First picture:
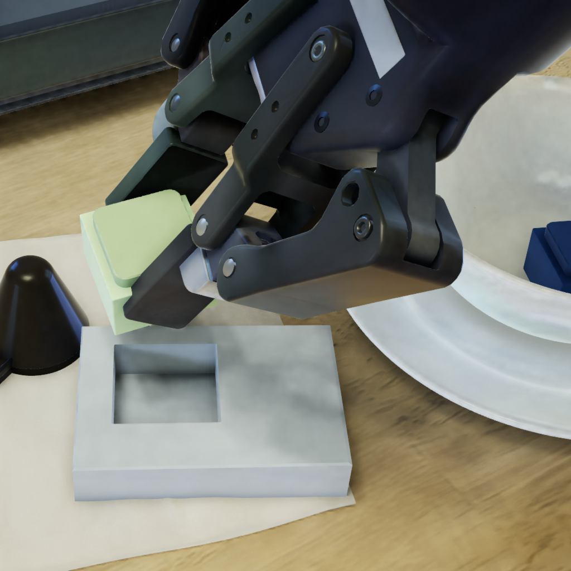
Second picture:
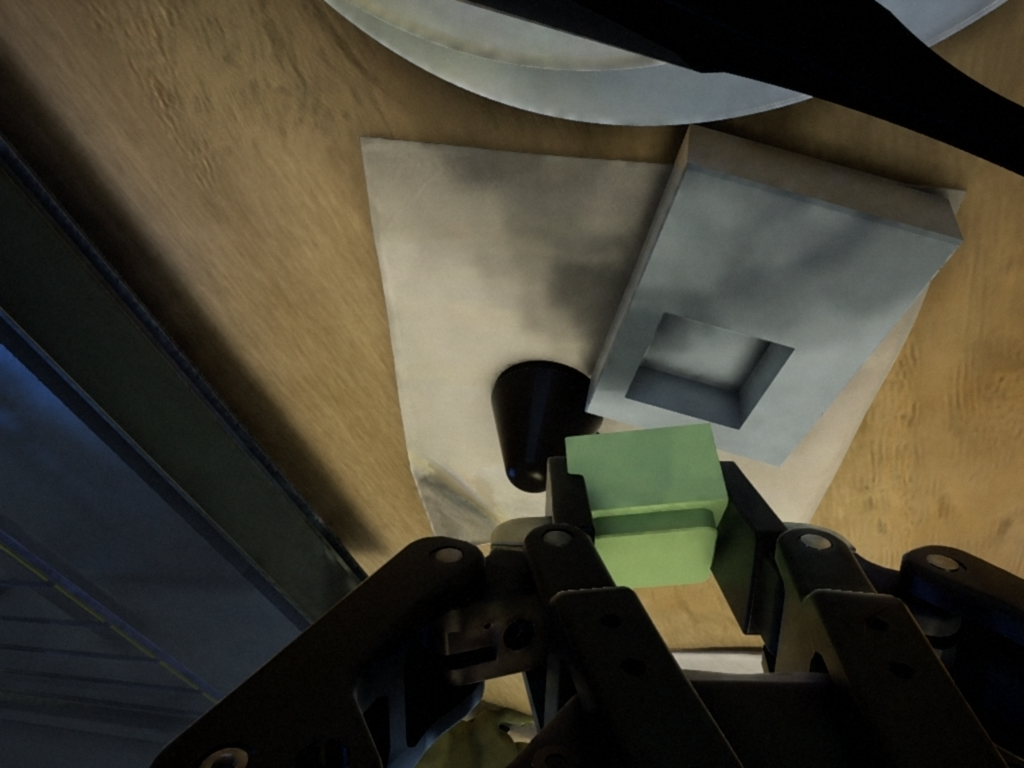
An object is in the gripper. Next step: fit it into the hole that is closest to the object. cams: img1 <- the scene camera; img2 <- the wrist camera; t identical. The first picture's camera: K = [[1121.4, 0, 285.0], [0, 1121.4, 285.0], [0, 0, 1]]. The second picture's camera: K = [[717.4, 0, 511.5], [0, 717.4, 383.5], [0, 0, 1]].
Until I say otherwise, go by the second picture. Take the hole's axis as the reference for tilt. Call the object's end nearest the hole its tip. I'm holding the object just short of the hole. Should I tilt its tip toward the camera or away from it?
Away from the camera.
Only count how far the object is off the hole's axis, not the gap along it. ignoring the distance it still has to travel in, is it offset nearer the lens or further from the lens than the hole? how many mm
further from the lens, 0.9 mm
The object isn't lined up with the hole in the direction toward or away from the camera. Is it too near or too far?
Too far
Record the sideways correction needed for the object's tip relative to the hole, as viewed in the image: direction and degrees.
Right, 13°
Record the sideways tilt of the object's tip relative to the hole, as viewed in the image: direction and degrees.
Left, 13°
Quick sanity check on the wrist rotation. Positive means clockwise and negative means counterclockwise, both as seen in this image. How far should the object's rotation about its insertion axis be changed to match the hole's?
18°
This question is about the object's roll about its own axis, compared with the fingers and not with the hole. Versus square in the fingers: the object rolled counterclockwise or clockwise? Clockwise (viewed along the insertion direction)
Counterclockwise
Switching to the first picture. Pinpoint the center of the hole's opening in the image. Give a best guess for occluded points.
(166, 382)
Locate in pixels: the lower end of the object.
(149, 278)
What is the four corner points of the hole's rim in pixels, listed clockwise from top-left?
(114, 344), (216, 343), (221, 422), (111, 423)
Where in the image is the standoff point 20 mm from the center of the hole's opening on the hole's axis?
(166, 338)
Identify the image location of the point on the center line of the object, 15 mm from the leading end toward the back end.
(148, 250)
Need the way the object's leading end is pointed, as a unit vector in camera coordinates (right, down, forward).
[-0.08, 0.55, 0.83]
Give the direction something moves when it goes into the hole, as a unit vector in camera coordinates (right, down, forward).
[-0.08, 0.73, 0.68]
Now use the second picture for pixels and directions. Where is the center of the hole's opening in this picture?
(704, 374)
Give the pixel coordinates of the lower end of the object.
(637, 468)
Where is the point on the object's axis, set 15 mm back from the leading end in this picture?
(646, 525)
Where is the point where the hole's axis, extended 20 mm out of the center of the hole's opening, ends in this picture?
(701, 432)
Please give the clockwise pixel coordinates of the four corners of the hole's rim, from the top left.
(664, 311), (795, 348), (738, 430), (624, 397)
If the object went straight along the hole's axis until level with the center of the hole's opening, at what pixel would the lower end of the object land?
(648, 373)
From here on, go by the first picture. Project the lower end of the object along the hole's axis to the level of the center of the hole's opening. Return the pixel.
(150, 351)
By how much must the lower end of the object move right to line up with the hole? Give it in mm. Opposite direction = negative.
5.1
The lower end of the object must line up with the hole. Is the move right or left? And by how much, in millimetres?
5.1 mm right
